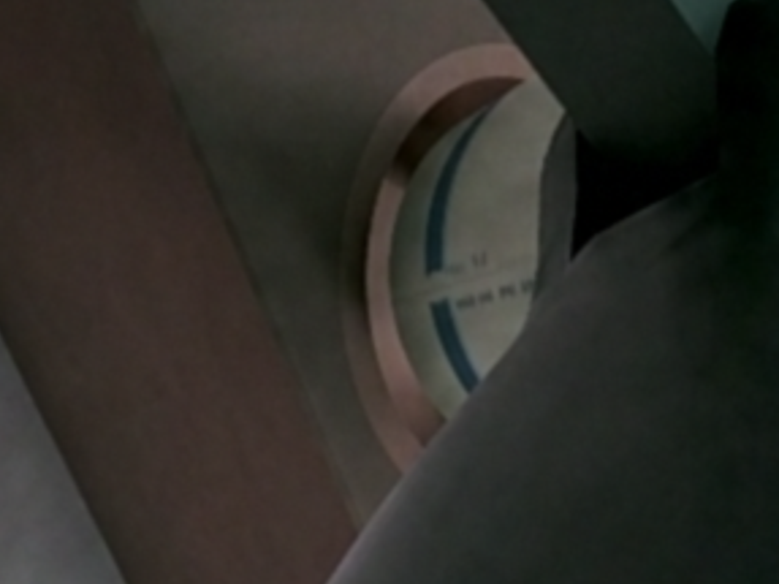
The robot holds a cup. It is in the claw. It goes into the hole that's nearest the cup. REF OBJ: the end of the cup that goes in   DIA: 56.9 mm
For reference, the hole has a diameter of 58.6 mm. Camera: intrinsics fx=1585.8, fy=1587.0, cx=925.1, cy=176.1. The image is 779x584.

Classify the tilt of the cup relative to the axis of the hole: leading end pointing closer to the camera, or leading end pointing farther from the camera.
farther
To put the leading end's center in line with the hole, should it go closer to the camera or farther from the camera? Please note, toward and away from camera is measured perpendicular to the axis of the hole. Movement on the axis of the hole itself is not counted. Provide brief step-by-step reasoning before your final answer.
Leading end at [564, 282], hole at [519, 281]
Gap along the axis ≈ 11.0 mm
Pushed straight in, it lands at [500, 285]
Its miss has a component of 19.1 px closer to the camera
Scale that way ≈ 4.67 px/mm
Offset = 19.1 / 4.67 = 4.1 mm
Answer: farther
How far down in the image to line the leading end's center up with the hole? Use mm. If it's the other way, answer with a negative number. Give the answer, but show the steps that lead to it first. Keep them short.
Leading end at [564, 282], hole at [519, 281]
Gap along the axis ≈ 11.0 mm
Pushed straight in, it lands at [500, 285]
Its miss has a component of 3.3 px down in the image
Scale that way ≈ 7.08 px/mm
Offset = 3.3 / 7.08 = 0.5 mm
Answer: -0.5
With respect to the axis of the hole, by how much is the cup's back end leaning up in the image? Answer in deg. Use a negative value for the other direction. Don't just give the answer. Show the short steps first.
Leading end at [564, 282]
10 mm back along its center line: [605, 271]
If it were straight, that would be at [624, 279]
The difference has a component of 8.7 px up in the image
At about 7.48 px/mm, that's 8.7 / 7.48 = 1.2 mm
Its back end leans asin(1.2 / 10) = 7° that way, so its leading end points down in the image
Answer: 7
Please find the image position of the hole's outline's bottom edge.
[527, 488]
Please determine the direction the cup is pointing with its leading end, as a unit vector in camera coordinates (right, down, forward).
[-0.71, 0.19, 0.68]
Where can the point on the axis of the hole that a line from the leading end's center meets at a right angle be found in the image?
[582, 278]
